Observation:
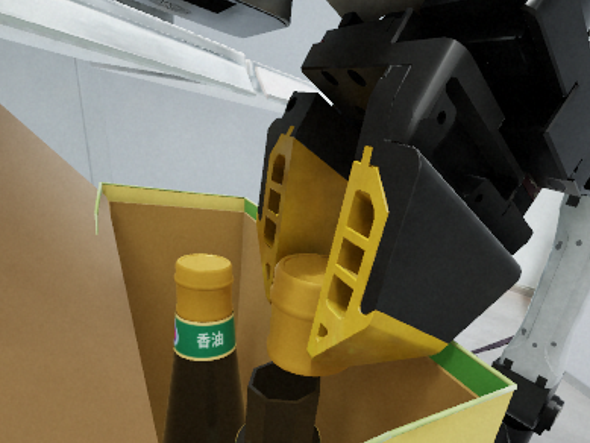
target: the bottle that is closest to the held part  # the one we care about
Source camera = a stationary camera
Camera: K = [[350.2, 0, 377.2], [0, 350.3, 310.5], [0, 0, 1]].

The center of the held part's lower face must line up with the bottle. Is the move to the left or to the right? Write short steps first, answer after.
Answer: Bottom at (311, 349), bottle at (286, 379)
Gap along the axis ≈ 11.8 mm
Pushed straight on, it lands at (308, 374)
Its miss has a component of 21.4 px to the right
Scale that way ≈ 2.58 px/mm
Offset = 21.4 / 2.58 = 8.3 mm
Answer: Left
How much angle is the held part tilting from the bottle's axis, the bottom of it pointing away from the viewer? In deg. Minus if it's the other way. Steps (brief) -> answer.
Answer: If it were straight, the held part would be seen about 58° from end-on
It's seen about 57° from end-on
Its upper end leans 58 - 57 = 1° toward the viewer, so its bottom points away from the viewer
Answer: 1
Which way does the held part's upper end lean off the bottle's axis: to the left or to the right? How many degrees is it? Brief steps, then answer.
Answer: Bottom at (311, 349)
30 mm back along its center line: (321, 278)
If it were straight, that would be at (321, 277)
The difference has a component of 0.2 px to the right
At about 2.87 px/mm, that's 0.2 / 2.87 = 0.1 mm
Its upper end leans asin(0.1 / 30) = 0° that way
Answer: 0 degrees
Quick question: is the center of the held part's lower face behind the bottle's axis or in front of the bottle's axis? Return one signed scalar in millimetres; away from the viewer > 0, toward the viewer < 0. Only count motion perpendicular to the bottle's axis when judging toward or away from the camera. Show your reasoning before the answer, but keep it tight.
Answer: Bottom at (311, 349), bottle at (286, 379)
Gap along the axis ≈ 11.8 mm
Pushed straight on, it lands at (308, 374)
Its miss has a component of 7.0 px away from the viewer
Scale that way ≈ 1.55 px/mm
Offset = 7.0 / 1.55 = 4.5 mm
Answer: 4.5
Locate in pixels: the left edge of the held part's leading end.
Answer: (266, 345)
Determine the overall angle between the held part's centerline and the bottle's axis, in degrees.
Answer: 1 degree
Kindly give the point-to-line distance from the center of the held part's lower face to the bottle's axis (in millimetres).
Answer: 9.4 mm
